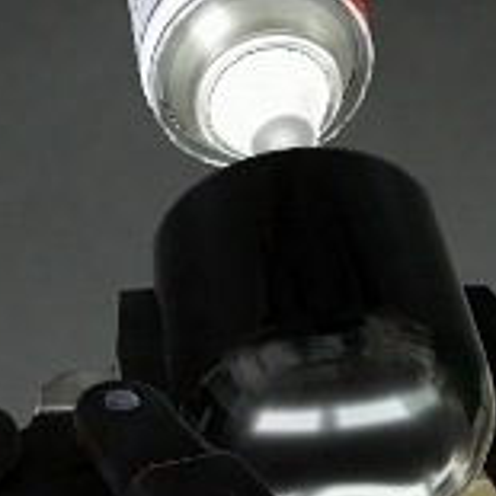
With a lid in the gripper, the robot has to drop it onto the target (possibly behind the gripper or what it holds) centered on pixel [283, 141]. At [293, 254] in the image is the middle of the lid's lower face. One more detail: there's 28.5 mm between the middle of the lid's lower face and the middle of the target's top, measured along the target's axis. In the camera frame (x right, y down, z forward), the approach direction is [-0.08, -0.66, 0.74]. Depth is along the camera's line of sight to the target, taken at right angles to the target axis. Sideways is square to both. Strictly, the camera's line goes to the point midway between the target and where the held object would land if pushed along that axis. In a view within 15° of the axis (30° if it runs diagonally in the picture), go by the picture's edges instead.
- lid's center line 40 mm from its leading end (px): [328, 443]
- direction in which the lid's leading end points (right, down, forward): [-0.02, -0.74, 0.68]
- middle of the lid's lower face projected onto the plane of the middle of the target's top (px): [264, 162]
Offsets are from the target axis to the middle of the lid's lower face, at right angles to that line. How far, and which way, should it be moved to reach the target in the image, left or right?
4.8 mm right
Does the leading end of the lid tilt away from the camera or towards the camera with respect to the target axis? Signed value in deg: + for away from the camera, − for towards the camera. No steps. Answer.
-4
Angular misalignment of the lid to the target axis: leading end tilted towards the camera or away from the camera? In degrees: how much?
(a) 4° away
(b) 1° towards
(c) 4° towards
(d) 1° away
c
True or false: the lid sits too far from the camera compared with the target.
True
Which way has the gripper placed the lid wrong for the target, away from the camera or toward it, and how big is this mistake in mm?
Away from the camera, 3.6 mm.
